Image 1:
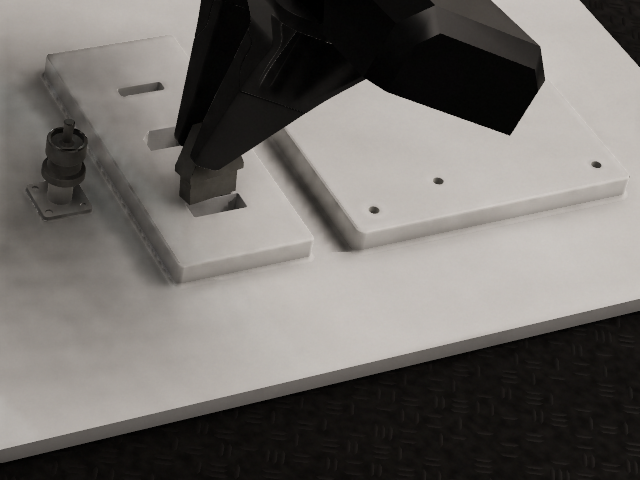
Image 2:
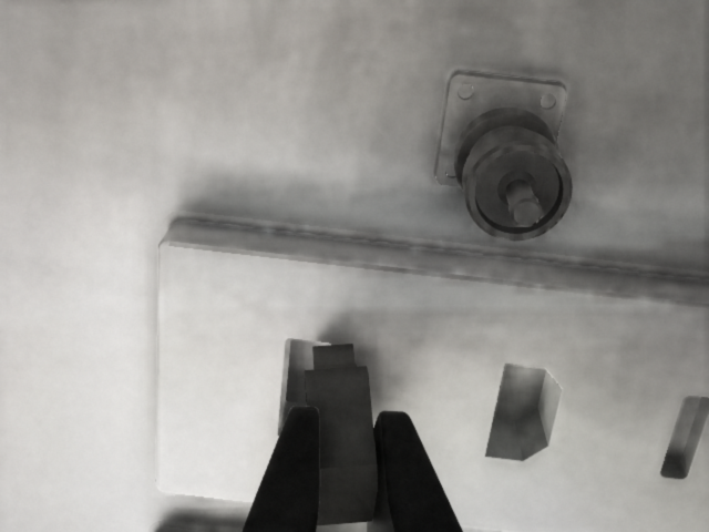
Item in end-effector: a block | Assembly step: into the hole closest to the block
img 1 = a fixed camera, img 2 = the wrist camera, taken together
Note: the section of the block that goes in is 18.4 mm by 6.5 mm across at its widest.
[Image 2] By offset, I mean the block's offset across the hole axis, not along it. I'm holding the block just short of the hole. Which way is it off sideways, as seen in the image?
Right.
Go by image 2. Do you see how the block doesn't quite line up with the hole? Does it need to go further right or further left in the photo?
It needs to go further left.
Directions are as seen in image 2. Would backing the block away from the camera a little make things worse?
No
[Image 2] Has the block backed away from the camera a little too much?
No
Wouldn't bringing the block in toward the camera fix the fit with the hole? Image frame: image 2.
No
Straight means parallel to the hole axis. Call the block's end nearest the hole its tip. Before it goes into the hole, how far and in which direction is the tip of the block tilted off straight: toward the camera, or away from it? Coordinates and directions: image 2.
2° away from the camera
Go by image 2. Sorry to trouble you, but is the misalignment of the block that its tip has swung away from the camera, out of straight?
Yes
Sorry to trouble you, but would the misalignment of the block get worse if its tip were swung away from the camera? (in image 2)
Yes
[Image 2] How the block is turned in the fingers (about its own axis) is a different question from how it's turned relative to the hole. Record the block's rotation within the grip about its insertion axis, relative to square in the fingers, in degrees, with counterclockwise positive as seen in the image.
+9°
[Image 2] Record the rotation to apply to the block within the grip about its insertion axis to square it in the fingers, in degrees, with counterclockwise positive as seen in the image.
-9°
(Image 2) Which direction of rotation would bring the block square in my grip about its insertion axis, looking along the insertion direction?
Clockwise
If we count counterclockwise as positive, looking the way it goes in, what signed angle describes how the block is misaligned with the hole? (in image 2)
8°
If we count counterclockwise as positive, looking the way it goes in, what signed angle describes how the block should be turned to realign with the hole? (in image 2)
-8°
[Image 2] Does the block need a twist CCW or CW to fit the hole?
It needs an 8° twist CW.
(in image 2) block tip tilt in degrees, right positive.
-7
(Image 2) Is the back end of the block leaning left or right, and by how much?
Right, 7°
